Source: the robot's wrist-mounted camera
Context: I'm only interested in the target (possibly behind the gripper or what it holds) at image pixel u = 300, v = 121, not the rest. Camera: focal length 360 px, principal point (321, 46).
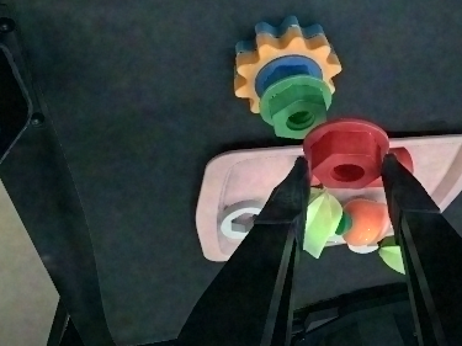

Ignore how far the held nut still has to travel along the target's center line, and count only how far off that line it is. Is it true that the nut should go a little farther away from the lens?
Yes
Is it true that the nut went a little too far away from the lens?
No
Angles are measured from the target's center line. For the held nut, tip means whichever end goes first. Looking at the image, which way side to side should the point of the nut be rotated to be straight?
Left
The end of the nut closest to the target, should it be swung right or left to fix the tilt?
It should be swung left.
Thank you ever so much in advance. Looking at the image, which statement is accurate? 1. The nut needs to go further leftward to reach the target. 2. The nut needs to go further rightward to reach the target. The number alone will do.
1
